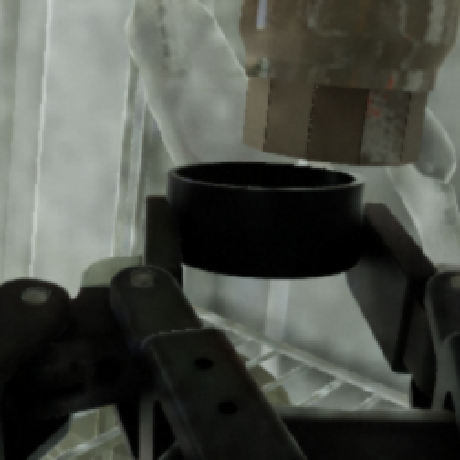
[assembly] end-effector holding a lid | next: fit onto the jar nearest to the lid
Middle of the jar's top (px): (326, 149)
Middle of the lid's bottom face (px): (263, 174)
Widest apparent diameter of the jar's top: 175 px
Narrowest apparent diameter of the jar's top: 25 px
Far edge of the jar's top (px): (324, 137)
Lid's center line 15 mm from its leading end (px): (261, 237)
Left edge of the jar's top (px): (241, 139)
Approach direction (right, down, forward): [0.08, -0.98, -0.19]
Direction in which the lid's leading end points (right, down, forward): [0.01, -0.99, -0.12]
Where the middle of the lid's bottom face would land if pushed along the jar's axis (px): (266, 145)
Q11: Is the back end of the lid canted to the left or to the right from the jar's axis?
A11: Right
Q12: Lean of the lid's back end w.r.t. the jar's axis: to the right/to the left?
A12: Right
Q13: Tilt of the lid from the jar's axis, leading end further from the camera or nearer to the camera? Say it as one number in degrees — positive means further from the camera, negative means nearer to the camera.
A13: 3
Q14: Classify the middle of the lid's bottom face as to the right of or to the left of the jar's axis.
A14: Left
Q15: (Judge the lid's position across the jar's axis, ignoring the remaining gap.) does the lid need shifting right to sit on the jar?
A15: yes
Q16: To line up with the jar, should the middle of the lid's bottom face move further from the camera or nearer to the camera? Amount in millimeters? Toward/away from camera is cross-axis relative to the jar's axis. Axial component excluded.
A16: Unclear from this view: somewhere between 1.0 mm nearer and 11.0 mm further. I'd look again from closer, or from another side.
